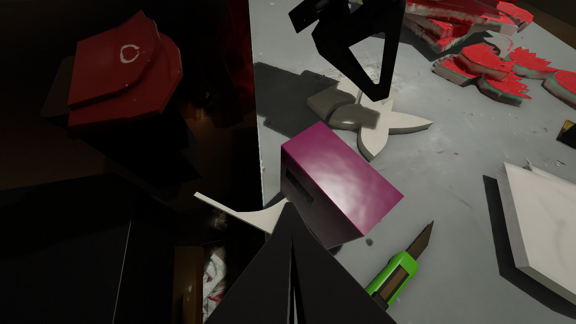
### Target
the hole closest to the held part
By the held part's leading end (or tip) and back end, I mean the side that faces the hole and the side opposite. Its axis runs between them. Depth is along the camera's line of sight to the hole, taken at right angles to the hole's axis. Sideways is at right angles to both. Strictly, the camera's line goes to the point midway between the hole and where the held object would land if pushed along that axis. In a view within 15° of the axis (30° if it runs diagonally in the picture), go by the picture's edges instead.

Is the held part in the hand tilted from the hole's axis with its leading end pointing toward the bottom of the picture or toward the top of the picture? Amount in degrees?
up, 27°

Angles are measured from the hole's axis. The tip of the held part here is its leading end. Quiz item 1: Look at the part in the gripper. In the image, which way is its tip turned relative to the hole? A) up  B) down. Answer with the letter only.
A

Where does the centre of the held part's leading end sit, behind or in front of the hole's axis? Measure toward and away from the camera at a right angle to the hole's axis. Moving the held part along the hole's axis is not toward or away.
behind

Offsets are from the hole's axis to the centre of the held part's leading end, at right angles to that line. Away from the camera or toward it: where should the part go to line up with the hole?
Toward it

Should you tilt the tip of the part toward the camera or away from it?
toward

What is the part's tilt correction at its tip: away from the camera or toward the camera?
The tip needs 5° toward the camera.

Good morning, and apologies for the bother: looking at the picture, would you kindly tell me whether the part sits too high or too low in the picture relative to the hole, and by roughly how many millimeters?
Too low, by 1.7 mm
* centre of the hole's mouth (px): (298,186)
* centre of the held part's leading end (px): (289,196)
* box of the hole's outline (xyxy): [285, 167, 314, 205]
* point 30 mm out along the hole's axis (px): (258,216)
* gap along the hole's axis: 6.0 mm
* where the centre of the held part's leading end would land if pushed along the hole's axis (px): (296,191)
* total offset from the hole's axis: 9.2 mm
